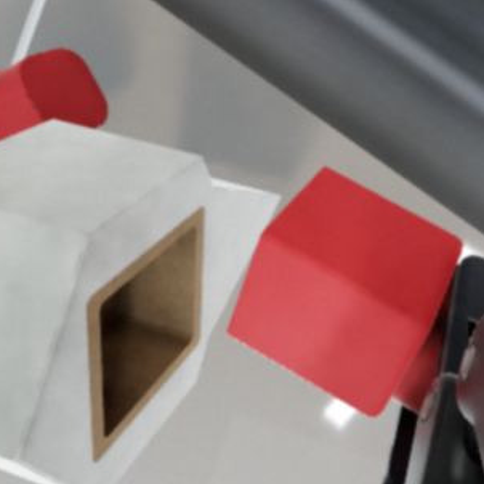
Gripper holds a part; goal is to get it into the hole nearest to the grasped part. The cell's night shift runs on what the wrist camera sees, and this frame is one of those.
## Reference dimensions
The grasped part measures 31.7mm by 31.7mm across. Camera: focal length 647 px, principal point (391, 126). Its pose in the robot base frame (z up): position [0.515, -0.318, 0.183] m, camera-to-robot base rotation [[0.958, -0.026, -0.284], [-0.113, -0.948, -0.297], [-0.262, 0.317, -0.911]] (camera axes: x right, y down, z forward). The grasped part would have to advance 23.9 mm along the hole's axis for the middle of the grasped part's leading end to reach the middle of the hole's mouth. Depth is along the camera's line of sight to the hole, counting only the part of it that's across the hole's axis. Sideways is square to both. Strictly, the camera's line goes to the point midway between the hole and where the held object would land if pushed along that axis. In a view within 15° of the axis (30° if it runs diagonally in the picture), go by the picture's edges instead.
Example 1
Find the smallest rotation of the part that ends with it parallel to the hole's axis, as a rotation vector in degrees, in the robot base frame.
[0, 1, 15]
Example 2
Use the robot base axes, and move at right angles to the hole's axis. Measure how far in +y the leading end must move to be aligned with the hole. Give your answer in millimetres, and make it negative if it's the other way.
-20.5
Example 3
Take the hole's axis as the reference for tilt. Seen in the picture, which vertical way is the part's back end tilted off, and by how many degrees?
Down, 13°
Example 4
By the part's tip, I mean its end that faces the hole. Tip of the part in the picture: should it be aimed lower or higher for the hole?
lower
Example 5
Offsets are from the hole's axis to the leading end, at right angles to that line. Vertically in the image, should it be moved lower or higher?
Lower
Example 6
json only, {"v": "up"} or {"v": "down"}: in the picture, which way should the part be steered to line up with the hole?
{"v": "down"}
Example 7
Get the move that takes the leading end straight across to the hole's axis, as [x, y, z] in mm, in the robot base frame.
[-5.4, -20.5, 12.5]
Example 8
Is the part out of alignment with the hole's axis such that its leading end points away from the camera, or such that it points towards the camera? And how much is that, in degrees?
9 degrees towards
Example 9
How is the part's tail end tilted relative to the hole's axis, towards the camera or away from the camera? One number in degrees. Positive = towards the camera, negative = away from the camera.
-9
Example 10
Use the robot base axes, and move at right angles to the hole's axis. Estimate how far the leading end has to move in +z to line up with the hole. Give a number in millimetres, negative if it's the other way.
12.5
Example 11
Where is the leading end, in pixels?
(277, 246)
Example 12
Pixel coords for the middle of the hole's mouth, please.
(153, 324)
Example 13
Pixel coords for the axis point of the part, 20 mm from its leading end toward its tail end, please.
(353, 288)
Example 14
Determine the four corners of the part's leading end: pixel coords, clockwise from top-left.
(326, 163), (289, 256), (224, 336), (260, 232)
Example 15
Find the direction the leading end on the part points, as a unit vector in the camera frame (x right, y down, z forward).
[-0.88, -0.46, 0.12]
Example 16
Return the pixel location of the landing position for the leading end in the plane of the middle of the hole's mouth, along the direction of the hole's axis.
(184, 220)
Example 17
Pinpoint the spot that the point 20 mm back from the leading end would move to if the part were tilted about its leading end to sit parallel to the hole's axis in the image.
(359, 268)
